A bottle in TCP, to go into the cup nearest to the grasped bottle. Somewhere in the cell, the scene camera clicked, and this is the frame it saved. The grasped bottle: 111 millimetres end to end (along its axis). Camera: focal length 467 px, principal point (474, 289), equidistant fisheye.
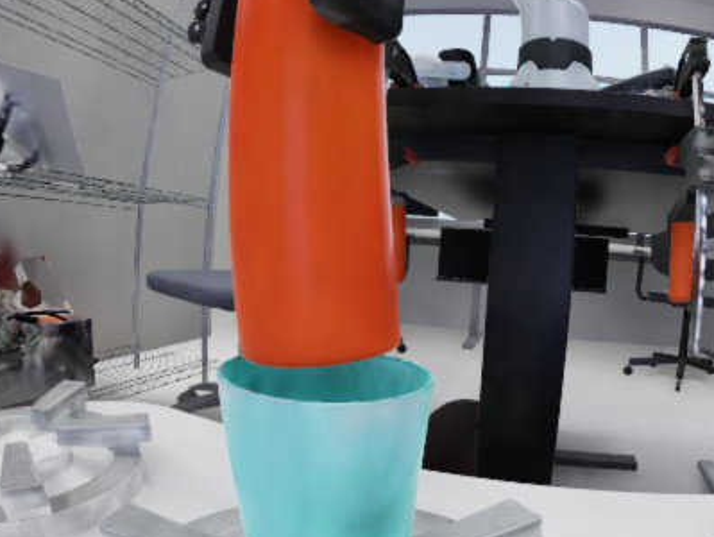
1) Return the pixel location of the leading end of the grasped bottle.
(321, 349)
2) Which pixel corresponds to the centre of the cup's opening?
(325, 370)
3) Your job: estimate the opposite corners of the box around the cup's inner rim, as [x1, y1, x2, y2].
[222, 349, 428, 403]
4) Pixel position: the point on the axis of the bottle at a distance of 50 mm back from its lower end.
(311, 122)
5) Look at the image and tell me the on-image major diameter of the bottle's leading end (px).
160 px
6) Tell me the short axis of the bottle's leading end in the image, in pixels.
33 px
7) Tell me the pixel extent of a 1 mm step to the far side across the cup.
1.1
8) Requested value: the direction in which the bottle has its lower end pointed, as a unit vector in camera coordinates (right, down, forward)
[0.04, 0.99, 0.10]
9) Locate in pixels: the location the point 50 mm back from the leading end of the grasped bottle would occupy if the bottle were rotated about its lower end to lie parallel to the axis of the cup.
(338, 122)
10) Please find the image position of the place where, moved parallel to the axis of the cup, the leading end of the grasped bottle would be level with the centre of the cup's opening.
(320, 370)
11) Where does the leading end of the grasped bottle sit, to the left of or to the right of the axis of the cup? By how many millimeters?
Left, 1.1 mm
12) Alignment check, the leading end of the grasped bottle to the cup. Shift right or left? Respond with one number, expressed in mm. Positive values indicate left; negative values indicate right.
-1.1
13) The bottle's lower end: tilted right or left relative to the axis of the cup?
Right
